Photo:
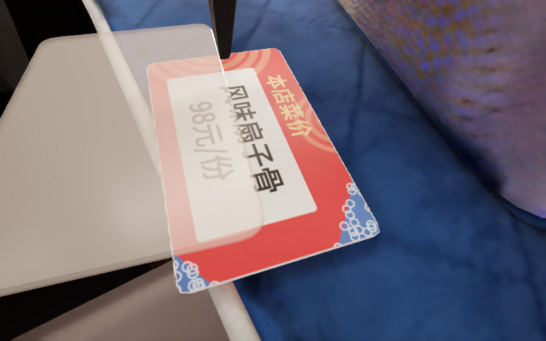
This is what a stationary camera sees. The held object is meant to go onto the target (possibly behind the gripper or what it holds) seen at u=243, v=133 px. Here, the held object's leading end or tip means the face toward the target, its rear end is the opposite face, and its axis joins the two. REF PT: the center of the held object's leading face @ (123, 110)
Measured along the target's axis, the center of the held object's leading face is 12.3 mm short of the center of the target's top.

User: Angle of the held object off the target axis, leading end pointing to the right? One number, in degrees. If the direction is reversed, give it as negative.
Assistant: 1
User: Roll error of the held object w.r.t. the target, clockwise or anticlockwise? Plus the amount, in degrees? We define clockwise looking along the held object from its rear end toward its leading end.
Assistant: Clockwise, 4 deg
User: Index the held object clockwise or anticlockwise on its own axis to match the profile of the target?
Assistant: Anticlockwise
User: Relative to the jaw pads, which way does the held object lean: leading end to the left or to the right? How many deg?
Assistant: Hard to tell from this view: probably between 12 deg left and 20 deg right. A closer look or another angle would help.
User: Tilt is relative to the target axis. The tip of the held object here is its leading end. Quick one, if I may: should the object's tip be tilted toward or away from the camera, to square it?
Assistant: Away
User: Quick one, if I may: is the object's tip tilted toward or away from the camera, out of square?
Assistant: Toward
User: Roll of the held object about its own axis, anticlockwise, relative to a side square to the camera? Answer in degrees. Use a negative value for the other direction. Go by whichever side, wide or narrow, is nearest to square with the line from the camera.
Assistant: -17
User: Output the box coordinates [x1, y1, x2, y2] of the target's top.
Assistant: [144, 46, 386, 299]
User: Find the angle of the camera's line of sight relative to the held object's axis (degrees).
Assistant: 56 deg
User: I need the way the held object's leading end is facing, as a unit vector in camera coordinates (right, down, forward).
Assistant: [-0.01, 0.65, 0.76]
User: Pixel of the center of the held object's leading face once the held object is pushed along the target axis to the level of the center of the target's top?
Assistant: (136, 140)
